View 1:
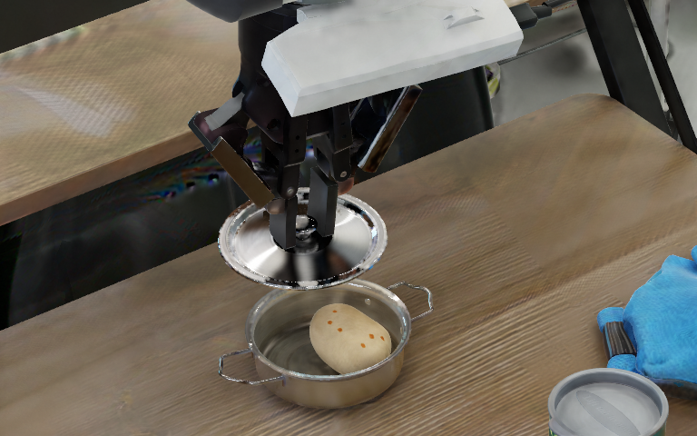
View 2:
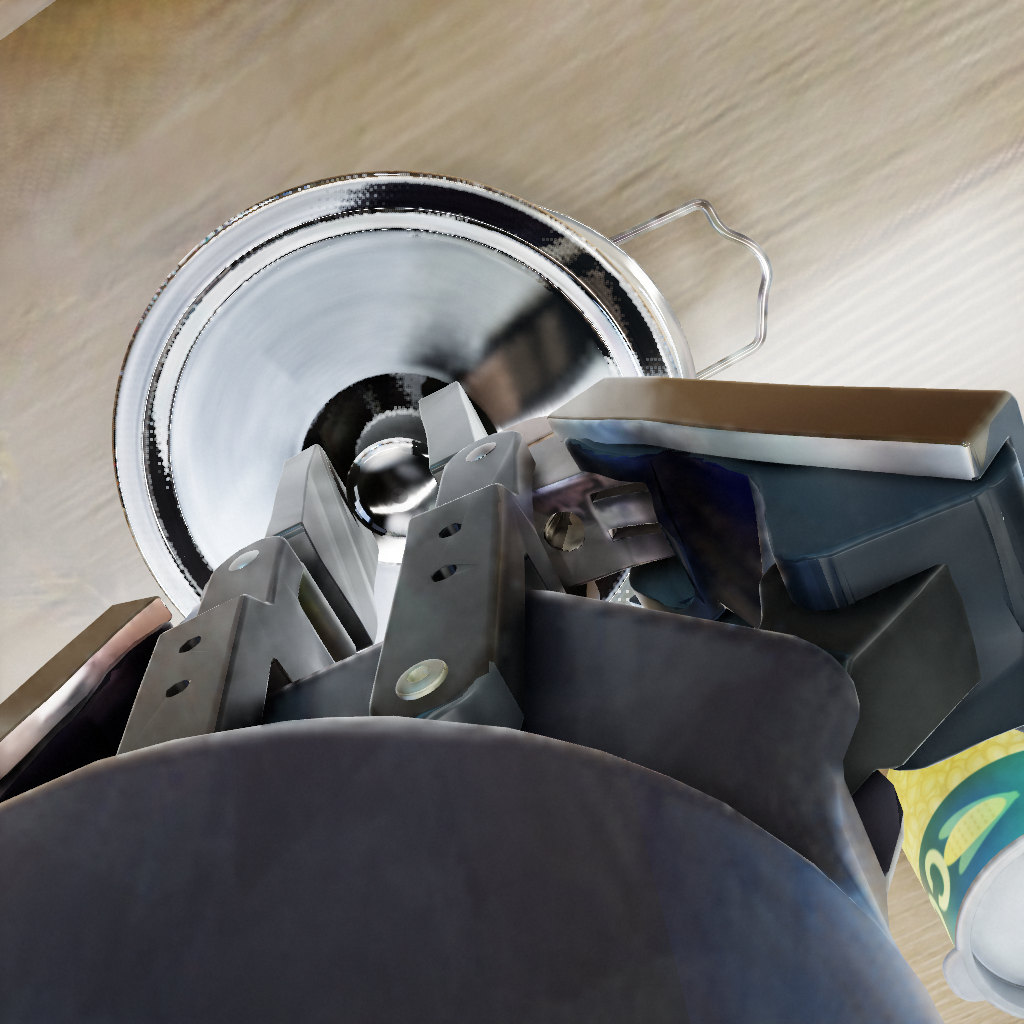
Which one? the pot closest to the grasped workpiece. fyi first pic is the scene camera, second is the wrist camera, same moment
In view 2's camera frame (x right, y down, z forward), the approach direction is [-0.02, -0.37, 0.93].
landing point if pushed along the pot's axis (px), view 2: (422, 381)
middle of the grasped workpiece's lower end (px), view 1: (302, 241)
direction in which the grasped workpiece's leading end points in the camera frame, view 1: [0.02, 0.81, 0.59]
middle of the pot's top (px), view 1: (328, 325)
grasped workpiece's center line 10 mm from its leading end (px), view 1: (302, 227)
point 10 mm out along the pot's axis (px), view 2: (478, 439)
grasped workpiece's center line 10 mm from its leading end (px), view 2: (401, 484)
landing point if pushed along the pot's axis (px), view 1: (306, 316)
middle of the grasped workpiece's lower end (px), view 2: (404, 464)
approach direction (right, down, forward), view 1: [0.03, 0.82, 0.58]
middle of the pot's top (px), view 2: (479, 425)
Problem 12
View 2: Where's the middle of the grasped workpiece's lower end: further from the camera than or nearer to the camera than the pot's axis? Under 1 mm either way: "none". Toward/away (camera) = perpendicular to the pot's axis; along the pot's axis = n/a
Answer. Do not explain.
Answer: nearer
